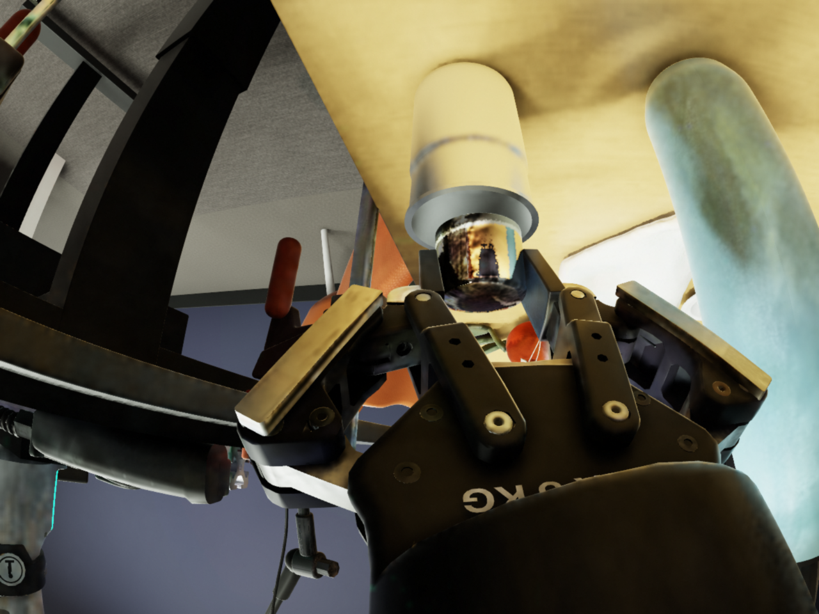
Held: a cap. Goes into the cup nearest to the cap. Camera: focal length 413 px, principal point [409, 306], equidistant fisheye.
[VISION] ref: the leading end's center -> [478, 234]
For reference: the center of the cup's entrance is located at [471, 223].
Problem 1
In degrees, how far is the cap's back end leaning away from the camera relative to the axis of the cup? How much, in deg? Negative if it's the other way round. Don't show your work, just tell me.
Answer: 0

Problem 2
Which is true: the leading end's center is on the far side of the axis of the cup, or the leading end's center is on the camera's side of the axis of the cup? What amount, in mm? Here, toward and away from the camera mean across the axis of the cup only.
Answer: far side, 4.8 mm

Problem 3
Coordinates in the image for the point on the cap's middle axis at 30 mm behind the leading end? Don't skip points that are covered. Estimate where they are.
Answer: [481, 298]

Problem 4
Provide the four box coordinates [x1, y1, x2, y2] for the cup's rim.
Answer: [411, 188, 530, 251]

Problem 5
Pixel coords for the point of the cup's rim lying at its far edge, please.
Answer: [473, 251]

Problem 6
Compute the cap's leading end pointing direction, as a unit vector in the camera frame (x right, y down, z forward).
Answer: [0.02, -0.94, 0.34]

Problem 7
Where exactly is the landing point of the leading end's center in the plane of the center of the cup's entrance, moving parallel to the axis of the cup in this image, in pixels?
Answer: [477, 229]

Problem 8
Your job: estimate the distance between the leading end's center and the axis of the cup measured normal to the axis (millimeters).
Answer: 5.4 mm
